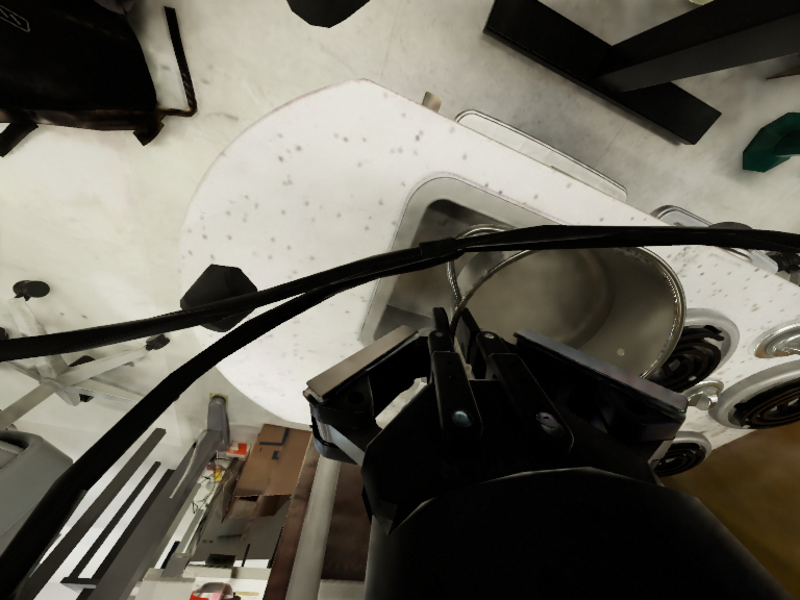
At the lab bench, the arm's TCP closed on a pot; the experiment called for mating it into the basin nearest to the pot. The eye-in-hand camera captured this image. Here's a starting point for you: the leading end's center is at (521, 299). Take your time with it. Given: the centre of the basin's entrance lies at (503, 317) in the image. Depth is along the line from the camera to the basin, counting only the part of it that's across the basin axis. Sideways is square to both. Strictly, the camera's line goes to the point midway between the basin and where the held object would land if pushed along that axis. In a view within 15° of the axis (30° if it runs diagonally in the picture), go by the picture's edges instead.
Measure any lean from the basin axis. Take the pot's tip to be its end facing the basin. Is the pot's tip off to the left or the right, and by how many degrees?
The right, 1.9°
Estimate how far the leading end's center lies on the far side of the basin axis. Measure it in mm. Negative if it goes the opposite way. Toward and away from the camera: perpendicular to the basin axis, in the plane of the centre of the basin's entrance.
-28.4
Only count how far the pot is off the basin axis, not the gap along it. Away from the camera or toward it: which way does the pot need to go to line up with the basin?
away
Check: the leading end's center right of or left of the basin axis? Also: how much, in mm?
right, 21.7 mm
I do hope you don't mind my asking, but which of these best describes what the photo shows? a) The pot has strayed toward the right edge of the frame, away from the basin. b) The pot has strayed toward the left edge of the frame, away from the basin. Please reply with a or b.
a
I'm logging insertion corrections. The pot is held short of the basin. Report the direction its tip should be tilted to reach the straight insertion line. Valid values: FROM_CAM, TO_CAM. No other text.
TO_CAM
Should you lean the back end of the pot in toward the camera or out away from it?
away
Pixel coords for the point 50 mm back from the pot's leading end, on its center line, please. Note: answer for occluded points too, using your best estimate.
(546, 334)
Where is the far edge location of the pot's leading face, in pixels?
(548, 341)
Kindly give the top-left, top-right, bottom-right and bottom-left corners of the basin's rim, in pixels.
(432, 193), (658, 286), (544, 390), (370, 344)
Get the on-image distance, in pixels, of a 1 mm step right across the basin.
1.1
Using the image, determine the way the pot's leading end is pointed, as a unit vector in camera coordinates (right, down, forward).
[0.12, -0.46, 0.88]
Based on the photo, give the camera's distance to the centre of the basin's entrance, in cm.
26.0 cm
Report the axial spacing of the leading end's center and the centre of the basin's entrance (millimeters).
21.8 mm
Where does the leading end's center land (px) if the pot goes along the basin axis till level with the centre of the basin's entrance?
(511, 286)
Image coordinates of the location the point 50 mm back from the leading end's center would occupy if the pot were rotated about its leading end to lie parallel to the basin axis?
(554, 340)
